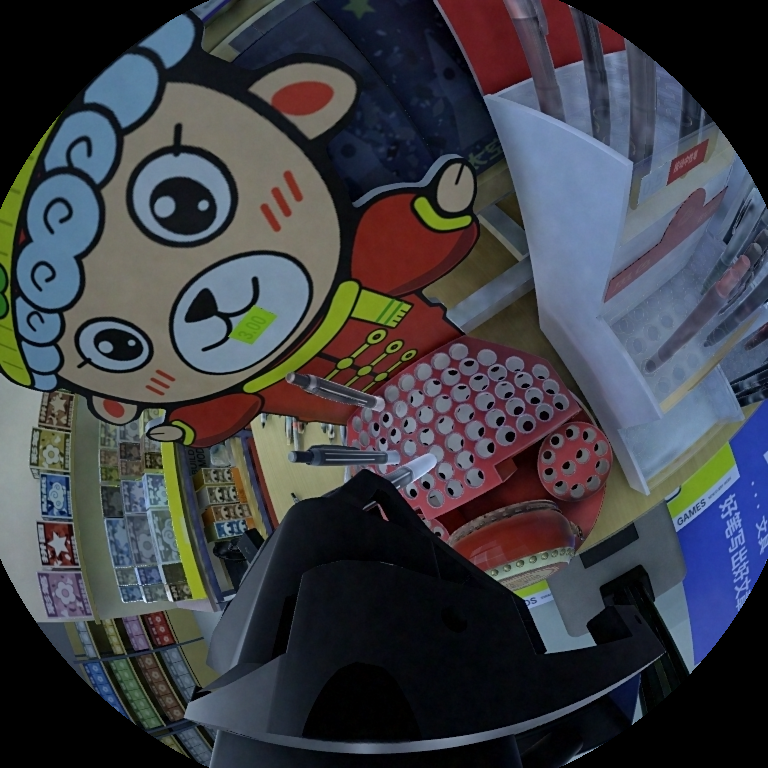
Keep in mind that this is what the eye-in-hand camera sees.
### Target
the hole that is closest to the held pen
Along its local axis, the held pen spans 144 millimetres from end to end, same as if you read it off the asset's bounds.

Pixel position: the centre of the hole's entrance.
(435, 453)
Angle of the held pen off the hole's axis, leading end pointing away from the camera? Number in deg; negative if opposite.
3
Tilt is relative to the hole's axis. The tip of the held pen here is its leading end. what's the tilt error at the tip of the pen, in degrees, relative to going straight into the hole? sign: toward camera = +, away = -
-3°
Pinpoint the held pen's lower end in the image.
(435, 457)
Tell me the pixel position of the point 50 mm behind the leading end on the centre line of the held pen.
(409, 472)
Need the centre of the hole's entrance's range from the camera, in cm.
21.2 cm
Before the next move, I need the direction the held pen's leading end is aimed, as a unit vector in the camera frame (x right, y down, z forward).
[0.44, 0.06, 0.89]
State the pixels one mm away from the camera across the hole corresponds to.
1.3
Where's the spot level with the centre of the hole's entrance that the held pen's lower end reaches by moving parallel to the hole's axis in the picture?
(436, 457)
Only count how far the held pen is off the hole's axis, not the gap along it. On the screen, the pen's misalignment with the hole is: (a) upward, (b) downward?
(b) downward
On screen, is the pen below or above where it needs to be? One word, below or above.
below
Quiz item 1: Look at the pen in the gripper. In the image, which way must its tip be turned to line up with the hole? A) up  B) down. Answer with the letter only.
B
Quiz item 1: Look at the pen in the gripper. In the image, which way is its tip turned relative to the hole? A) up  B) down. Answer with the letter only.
A
